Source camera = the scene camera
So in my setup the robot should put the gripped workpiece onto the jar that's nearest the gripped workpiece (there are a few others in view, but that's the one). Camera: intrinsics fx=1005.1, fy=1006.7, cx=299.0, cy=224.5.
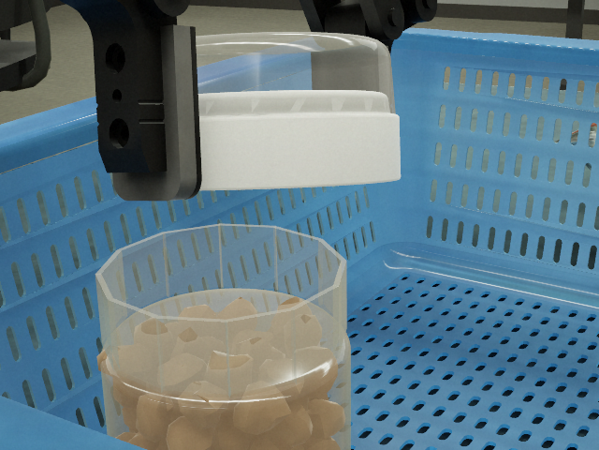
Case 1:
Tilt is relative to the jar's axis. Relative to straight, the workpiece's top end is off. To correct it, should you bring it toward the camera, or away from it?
toward
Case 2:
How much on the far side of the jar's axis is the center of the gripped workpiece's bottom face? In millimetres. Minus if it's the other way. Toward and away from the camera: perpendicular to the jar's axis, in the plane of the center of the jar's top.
+12.4
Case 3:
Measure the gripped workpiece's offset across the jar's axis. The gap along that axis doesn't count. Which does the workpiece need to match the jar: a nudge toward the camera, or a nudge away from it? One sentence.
It needs a nudge toward the camera.
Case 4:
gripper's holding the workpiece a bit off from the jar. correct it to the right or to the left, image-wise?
to the left
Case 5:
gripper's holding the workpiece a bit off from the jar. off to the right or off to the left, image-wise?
to the right
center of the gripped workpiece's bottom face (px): [264, 183]
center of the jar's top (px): [222, 267]
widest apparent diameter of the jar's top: 247 px
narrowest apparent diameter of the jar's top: 96 px
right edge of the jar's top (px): [346, 261]
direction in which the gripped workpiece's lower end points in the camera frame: [0.03, 1.00, 0.08]
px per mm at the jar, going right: 4.0
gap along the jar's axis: 17.3 mm
